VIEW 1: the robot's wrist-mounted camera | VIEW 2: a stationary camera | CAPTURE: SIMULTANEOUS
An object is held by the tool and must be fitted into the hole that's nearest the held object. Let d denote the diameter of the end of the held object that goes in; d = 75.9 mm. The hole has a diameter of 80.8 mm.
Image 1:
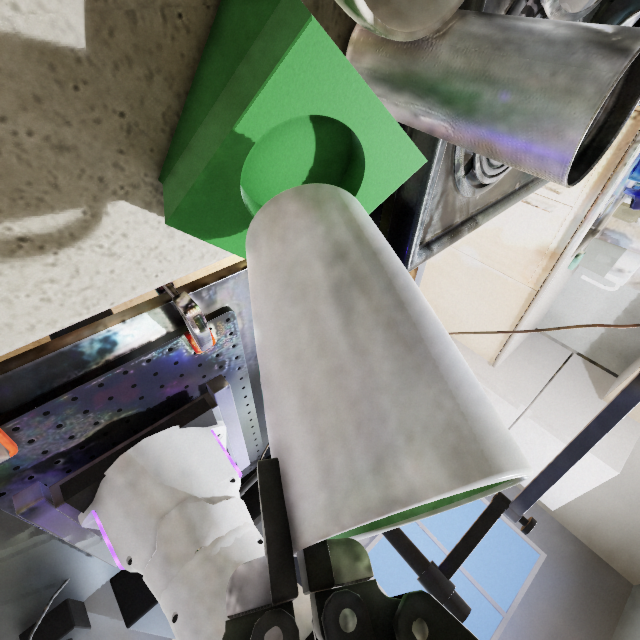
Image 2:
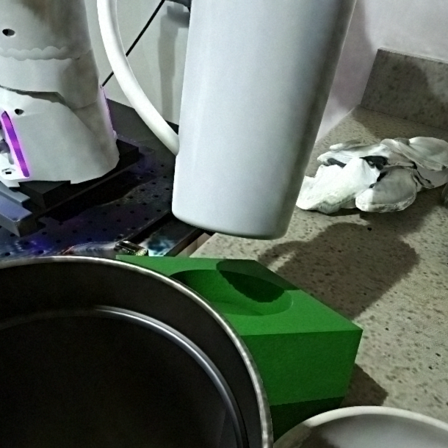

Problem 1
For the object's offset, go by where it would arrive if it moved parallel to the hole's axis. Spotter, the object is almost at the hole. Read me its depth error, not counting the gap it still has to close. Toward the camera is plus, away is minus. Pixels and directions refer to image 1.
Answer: -7 mm
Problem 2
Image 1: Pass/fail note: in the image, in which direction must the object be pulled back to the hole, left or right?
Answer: Right
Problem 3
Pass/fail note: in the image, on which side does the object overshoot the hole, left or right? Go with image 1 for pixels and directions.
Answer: Left
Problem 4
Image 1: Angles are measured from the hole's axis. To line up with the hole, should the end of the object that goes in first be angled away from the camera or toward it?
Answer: toward
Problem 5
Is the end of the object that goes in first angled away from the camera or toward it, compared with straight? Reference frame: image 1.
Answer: away
